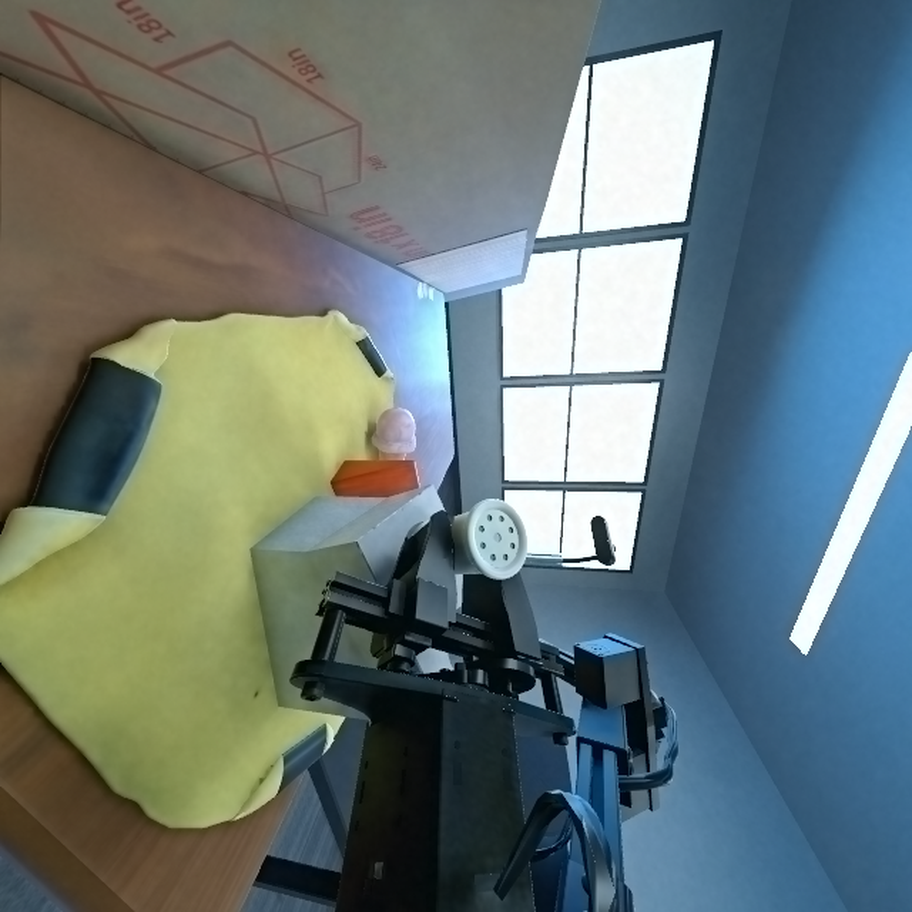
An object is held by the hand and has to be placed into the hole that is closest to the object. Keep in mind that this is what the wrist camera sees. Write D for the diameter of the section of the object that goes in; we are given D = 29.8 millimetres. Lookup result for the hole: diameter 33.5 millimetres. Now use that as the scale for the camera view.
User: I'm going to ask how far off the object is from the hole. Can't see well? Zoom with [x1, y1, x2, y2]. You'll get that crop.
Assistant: [380, 450, 600, 670]
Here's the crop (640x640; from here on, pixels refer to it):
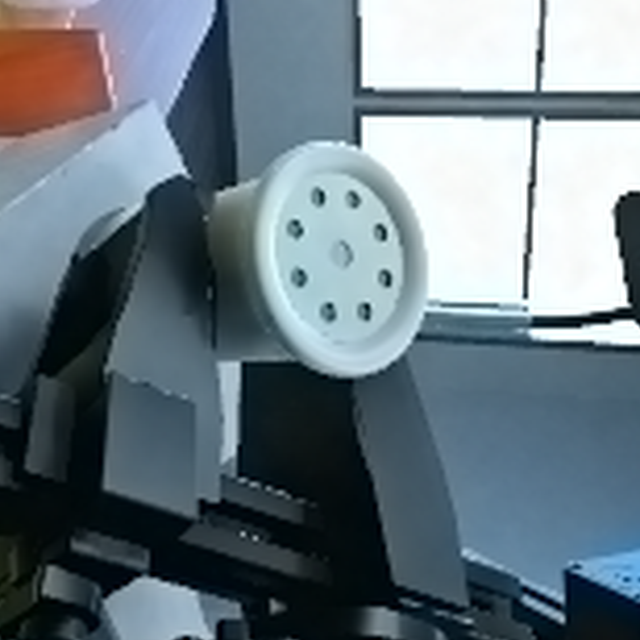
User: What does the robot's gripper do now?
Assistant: Swing the object's tail end 19° away from the camera, pivoting on its leading end. Move the object 1.9 mm down in the image. Then guide it straight in.
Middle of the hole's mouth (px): [134, 304]
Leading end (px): [162, 289]
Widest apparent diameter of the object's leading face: 180 px
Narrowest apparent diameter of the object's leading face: 151 px
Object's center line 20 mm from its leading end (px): [225, 276]
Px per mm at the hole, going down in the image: 5.9
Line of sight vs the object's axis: 30°
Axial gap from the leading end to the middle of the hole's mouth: 7.3 mm
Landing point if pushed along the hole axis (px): [131, 293]
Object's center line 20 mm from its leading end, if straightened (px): [256, 274]
